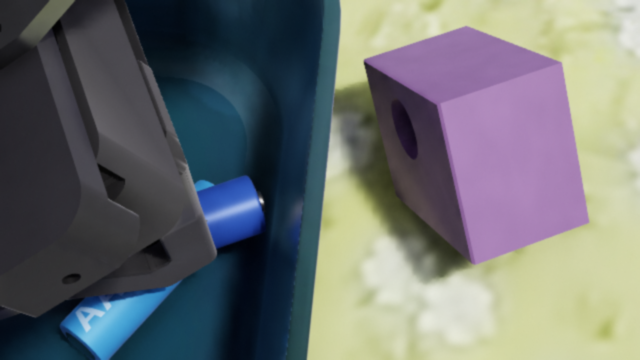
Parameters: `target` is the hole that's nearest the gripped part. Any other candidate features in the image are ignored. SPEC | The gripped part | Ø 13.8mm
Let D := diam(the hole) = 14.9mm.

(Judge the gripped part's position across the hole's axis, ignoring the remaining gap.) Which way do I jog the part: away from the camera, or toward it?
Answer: toward
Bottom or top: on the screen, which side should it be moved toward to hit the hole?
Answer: top
